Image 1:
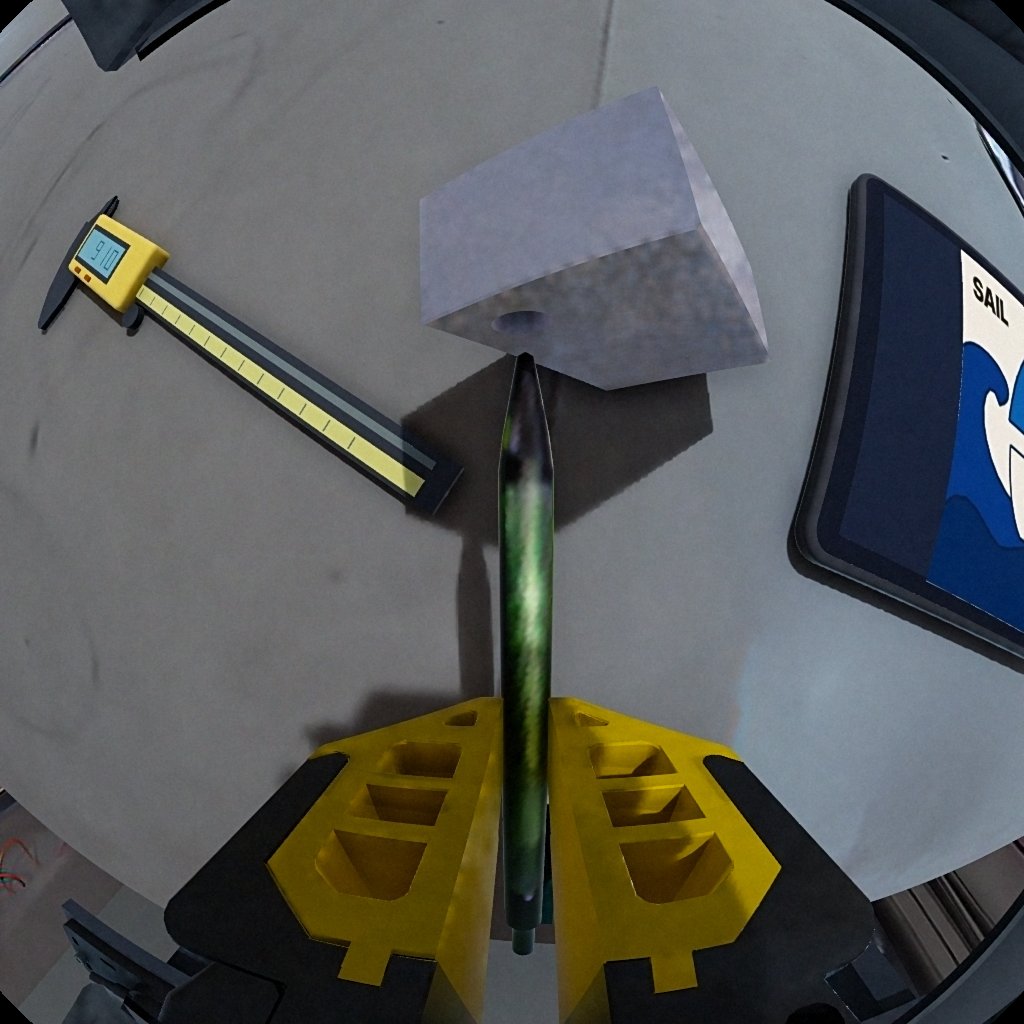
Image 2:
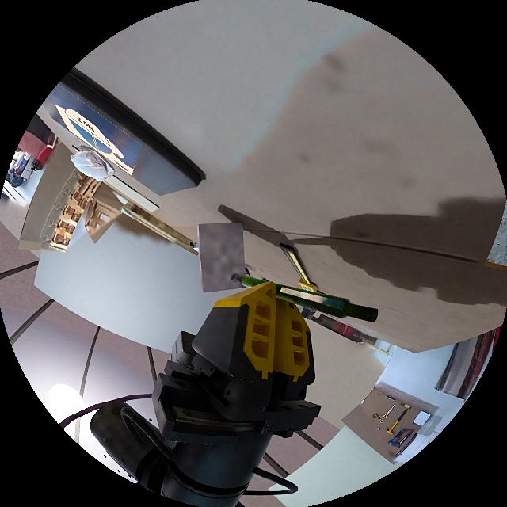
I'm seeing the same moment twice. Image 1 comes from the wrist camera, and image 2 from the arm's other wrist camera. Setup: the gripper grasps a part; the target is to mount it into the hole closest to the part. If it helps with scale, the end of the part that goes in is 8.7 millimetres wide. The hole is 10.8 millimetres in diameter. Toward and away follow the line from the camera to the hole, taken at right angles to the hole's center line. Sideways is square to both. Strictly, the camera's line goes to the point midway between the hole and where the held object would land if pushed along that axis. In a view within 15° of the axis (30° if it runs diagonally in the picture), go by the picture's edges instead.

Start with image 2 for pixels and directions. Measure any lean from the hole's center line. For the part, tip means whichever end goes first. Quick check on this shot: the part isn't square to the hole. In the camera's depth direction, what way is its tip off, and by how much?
Toward the camera, 4°

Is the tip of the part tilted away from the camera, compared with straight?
No

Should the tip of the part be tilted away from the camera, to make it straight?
Yes

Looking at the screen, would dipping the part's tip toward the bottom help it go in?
No

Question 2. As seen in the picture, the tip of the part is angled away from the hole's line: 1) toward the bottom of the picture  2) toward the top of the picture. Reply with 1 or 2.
1
